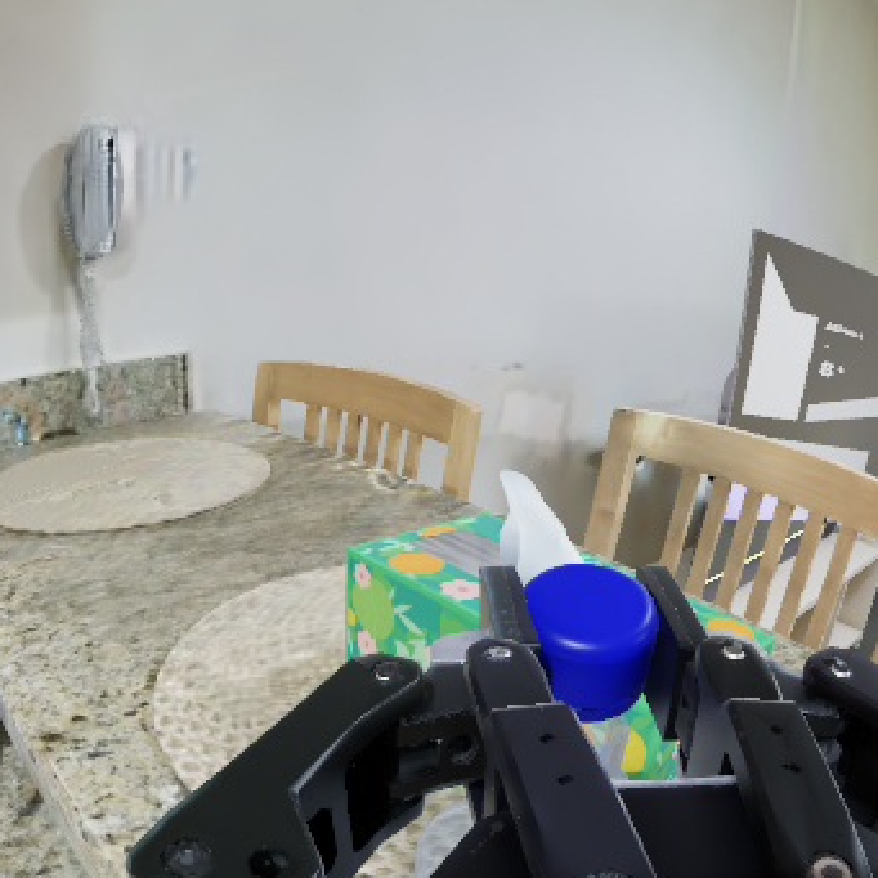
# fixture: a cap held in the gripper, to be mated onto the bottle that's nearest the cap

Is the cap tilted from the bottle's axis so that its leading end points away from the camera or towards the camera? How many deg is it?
away, 15 deg
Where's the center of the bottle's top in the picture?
(578, 718)
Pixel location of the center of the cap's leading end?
(578, 672)
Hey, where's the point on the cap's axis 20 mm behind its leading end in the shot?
(589, 602)
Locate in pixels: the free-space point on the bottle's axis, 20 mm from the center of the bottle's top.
(593, 640)
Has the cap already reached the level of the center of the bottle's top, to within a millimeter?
no
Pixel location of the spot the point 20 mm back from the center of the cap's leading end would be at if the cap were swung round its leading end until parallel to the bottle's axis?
(592, 589)
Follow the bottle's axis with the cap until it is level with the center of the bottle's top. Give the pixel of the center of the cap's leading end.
(570, 716)
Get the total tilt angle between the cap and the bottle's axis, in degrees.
15 deg
